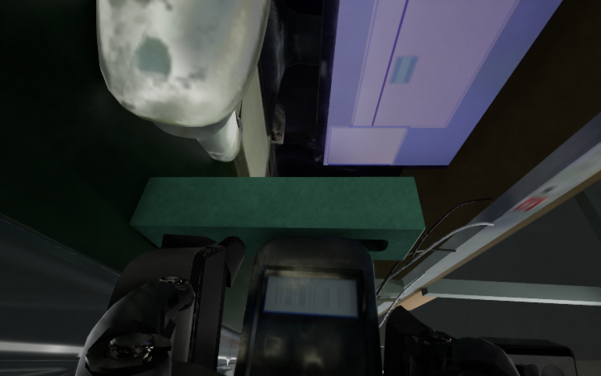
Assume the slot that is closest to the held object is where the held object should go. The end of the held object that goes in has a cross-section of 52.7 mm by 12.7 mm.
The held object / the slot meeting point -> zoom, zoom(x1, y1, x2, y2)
zoom(180, 56, 500, 376)
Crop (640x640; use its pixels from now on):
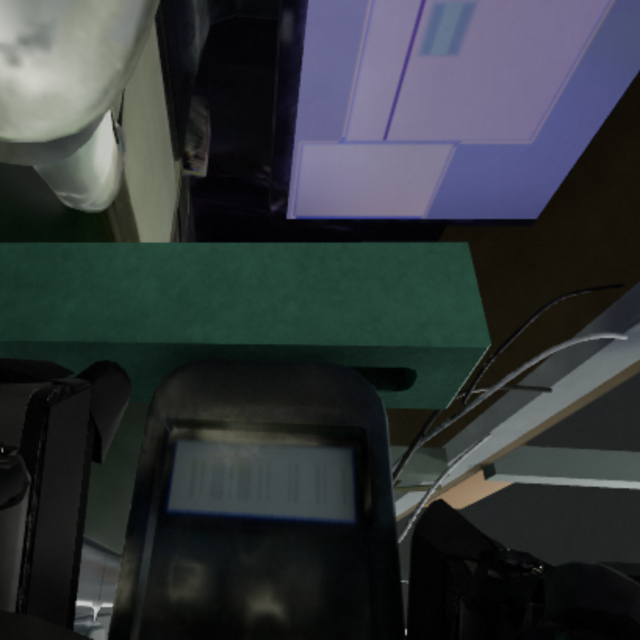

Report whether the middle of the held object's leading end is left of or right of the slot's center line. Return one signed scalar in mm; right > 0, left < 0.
-8.3

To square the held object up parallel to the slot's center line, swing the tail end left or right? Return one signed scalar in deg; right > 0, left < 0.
1

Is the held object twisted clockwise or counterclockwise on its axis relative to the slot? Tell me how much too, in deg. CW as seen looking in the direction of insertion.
Counterclockwise, 1°

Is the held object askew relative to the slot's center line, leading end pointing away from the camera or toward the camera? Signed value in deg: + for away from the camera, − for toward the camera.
1

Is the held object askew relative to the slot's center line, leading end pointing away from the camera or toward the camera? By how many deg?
Away, 1°

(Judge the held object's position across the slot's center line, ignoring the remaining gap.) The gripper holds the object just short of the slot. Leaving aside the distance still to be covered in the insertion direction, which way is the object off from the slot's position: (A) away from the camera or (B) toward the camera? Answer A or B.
B
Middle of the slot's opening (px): (301, 378)
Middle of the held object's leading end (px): (267, 365)
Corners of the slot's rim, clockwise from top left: (187, 363), (421, 367), (409, 392), (196, 388)
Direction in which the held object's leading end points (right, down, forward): [0.07, -0.81, 0.58]

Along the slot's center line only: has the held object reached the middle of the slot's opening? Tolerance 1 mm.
Yes
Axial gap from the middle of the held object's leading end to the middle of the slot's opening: 0.8 mm
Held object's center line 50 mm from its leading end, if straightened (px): (262, 613)
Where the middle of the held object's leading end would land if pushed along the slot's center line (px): (267, 362)
